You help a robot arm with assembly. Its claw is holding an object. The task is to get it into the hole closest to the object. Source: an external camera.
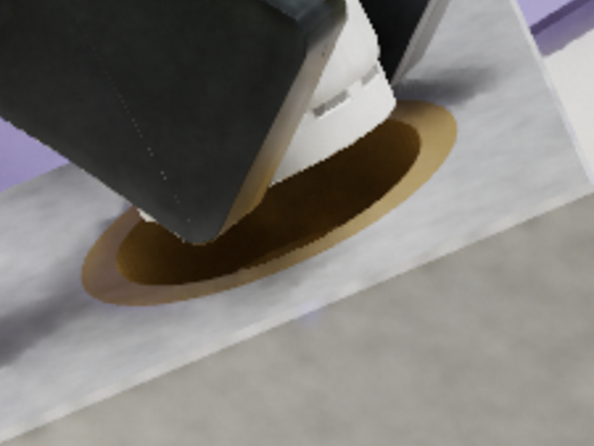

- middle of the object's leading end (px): (269, 160)
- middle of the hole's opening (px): (267, 201)
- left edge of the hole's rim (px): (116, 268)
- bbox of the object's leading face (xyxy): [142, 98, 396, 223]
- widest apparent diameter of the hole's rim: 331 px
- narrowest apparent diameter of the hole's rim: 109 px
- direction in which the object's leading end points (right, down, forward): [0.42, 0.89, 0.17]
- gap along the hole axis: 2 mm
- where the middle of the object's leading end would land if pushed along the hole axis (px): (281, 189)
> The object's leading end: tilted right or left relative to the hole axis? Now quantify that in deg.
right, 1°
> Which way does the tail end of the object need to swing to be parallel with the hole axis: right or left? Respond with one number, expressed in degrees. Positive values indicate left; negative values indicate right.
-1
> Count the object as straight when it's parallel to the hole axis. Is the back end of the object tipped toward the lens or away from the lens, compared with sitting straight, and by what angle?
Away from the lens, 9°
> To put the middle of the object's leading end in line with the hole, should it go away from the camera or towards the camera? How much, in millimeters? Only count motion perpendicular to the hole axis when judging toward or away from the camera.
towards, 1 mm
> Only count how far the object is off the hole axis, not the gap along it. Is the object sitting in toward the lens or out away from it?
out
